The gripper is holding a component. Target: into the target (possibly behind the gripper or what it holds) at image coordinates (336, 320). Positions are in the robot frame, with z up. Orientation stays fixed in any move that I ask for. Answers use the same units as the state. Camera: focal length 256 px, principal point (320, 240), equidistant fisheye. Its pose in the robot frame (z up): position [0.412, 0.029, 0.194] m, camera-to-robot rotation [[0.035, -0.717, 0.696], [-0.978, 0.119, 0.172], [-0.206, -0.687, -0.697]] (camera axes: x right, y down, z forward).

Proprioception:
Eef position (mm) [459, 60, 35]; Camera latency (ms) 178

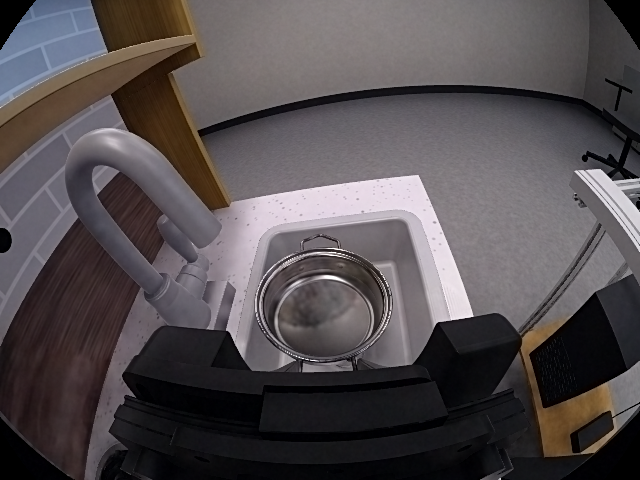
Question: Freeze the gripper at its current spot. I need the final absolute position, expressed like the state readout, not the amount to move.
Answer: [459, 60, 35]
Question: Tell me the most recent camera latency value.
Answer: 178 ms
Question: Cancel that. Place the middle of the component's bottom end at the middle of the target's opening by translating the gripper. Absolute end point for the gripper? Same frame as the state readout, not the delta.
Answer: [459, 51, 27]
